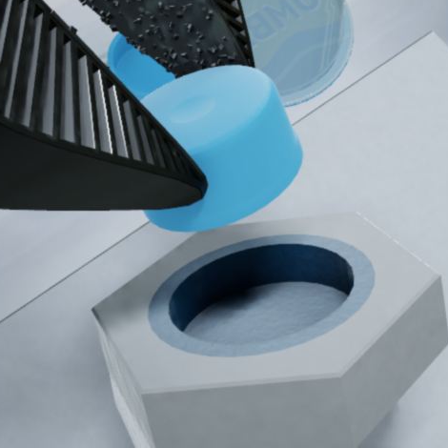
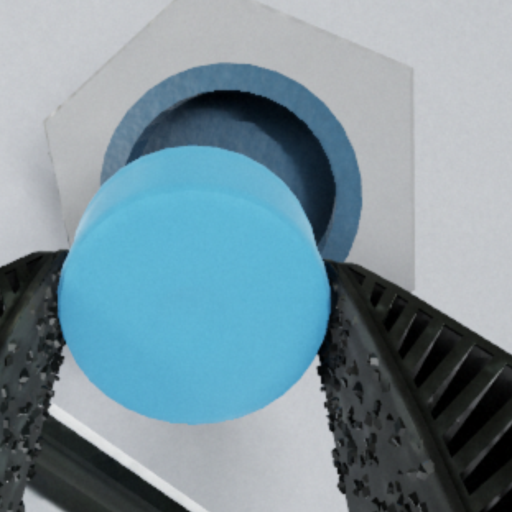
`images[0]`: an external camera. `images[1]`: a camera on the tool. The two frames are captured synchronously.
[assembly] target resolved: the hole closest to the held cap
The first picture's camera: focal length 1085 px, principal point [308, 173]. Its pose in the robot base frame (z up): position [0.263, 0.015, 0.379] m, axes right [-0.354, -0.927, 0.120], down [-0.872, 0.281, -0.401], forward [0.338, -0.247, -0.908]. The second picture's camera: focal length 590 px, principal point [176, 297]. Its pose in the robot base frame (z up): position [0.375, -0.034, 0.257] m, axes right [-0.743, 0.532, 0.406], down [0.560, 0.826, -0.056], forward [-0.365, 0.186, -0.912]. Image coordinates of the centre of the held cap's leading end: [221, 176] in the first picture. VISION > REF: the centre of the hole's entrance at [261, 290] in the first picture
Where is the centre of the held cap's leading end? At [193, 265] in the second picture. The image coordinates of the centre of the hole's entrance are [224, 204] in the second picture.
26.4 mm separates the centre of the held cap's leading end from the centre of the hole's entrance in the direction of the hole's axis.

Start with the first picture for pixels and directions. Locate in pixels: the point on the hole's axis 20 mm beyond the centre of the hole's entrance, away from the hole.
[242, 203]
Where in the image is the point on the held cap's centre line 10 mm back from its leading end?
[204, 135]
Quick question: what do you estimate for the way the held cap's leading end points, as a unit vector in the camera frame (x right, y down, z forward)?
[0.30, 0.78, 0.54]
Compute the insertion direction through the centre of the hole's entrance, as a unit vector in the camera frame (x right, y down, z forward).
[0.16, 0.90, 0.41]
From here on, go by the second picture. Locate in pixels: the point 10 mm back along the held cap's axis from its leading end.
[193, 297]
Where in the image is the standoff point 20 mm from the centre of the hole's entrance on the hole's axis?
[202, 232]
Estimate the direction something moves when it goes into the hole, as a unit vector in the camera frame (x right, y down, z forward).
[0.23, -0.35, 0.91]
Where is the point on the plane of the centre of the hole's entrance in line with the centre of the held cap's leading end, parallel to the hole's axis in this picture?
[223, 220]
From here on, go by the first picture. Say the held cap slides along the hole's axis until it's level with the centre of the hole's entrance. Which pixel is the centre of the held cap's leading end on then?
[247, 290]
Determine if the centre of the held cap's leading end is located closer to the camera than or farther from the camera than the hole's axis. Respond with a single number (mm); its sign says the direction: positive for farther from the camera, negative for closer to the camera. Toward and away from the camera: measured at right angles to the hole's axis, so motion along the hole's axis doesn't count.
1.1
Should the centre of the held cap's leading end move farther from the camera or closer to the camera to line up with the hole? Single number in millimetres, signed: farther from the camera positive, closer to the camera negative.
-1.1
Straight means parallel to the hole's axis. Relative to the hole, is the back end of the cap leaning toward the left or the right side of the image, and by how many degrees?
Toward the left side, 9.6 degrees
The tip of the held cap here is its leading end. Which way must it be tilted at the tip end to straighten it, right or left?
left
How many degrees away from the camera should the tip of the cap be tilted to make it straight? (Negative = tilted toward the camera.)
-8.6°
